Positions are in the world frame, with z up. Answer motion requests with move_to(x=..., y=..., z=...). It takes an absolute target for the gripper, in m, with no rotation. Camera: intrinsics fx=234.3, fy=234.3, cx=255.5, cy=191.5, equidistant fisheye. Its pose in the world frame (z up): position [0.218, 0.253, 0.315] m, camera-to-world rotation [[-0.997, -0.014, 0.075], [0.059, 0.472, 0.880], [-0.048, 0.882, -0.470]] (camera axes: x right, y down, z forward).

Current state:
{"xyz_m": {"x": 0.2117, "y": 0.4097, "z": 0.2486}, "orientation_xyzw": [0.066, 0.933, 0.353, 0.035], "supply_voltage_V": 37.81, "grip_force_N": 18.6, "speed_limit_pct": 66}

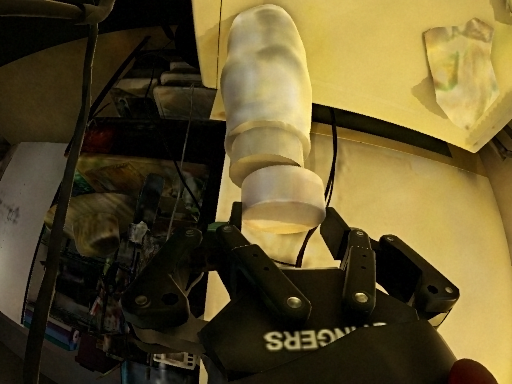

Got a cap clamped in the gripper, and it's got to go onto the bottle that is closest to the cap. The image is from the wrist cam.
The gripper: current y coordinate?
0.4097 m

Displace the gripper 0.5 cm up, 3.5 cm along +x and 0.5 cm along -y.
move_to(x=0.2467, y=0.4047, z=0.2536)
